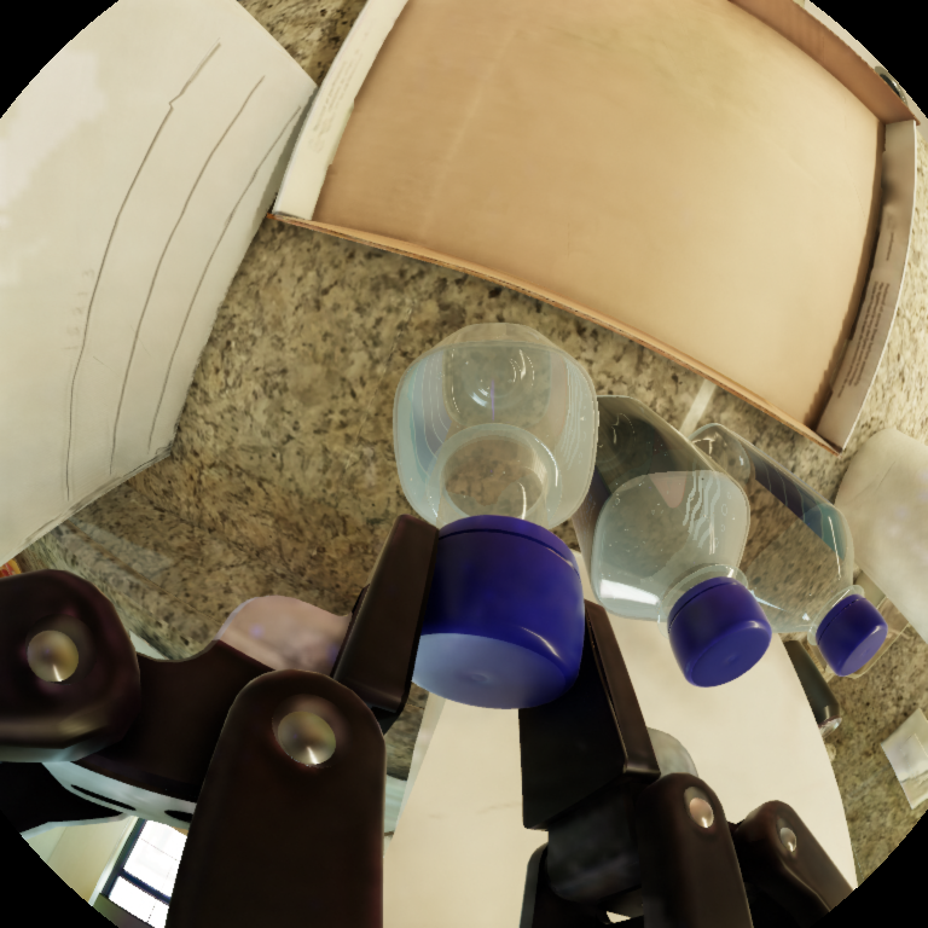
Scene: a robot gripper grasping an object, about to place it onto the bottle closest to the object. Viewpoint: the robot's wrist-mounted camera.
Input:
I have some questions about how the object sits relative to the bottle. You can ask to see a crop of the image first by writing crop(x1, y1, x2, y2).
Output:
crop(330, 420, 640, 730)
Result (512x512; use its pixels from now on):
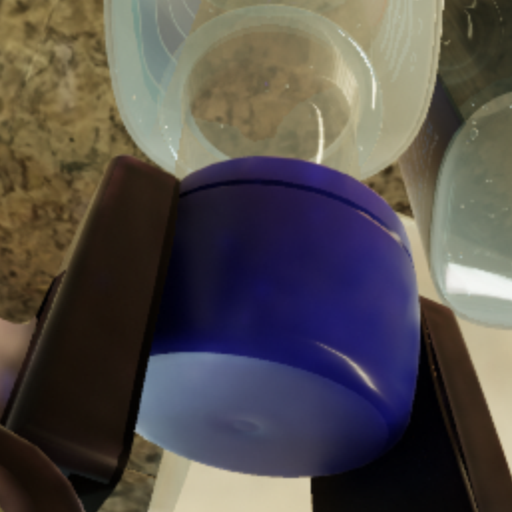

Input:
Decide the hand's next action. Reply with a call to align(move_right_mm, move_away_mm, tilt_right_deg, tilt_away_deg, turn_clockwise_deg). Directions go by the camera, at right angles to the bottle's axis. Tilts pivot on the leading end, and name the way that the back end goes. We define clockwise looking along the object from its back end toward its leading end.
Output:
align(-1.8, -2.2, 7, -12, 0)
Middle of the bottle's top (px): [266, 182]
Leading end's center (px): [280, 248]
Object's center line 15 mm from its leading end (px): [257, 364]
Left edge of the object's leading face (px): [155, 231]
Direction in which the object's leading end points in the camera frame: [0.20, -0.56, 0.80]
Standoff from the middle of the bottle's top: 10 mm
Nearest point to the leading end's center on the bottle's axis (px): [264, 232]
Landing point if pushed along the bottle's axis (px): [281, 198]
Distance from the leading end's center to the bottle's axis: 3 mm
